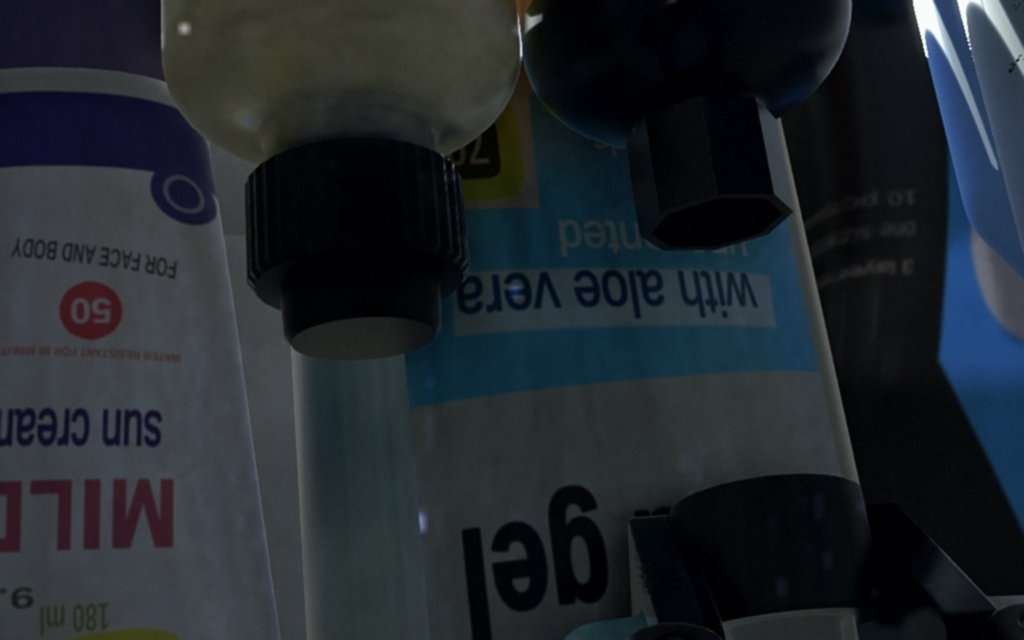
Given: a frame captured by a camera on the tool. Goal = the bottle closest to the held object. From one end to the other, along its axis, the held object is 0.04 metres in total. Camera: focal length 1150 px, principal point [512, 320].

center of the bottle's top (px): [716, 223]
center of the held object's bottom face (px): [763, 498]
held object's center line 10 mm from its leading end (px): [776, 571]
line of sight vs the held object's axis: 76°
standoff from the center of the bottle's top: 36 mm
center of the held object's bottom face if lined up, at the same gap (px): [761, 485]
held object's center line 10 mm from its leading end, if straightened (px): [776, 572]
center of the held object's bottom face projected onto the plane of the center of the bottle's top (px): [721, 255]

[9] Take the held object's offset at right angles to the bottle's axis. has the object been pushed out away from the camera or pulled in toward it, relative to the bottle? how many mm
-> pushed out away from the camera, 13 mm

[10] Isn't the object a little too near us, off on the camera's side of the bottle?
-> No

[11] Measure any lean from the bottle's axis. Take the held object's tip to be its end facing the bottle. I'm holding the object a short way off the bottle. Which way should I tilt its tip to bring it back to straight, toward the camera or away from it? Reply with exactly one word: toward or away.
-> toward
